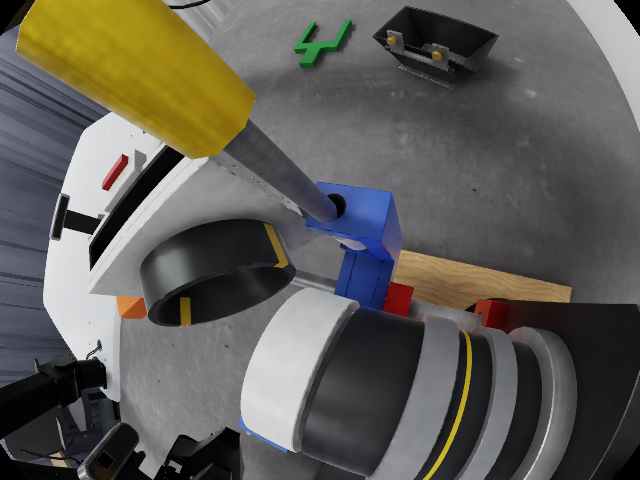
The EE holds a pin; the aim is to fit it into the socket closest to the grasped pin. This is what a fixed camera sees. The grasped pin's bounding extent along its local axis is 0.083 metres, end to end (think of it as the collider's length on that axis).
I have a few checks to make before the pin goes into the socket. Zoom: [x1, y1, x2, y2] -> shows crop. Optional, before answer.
[270, 160, 370, 260]
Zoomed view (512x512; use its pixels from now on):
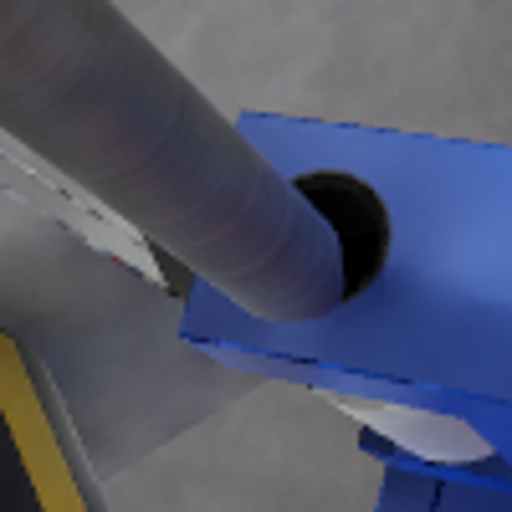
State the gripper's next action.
Tilt the pin's top 3.0° right and 2.5° down in the image, pivoting on its bottom. Shift the pin 4 mm up in the image. Then slide it straight in.
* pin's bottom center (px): (314, 290)
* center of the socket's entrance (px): (320, 238)
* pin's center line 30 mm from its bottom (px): (67, 75)
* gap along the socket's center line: 1 mm
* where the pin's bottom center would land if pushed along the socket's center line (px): (319, 295)
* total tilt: 3.9°
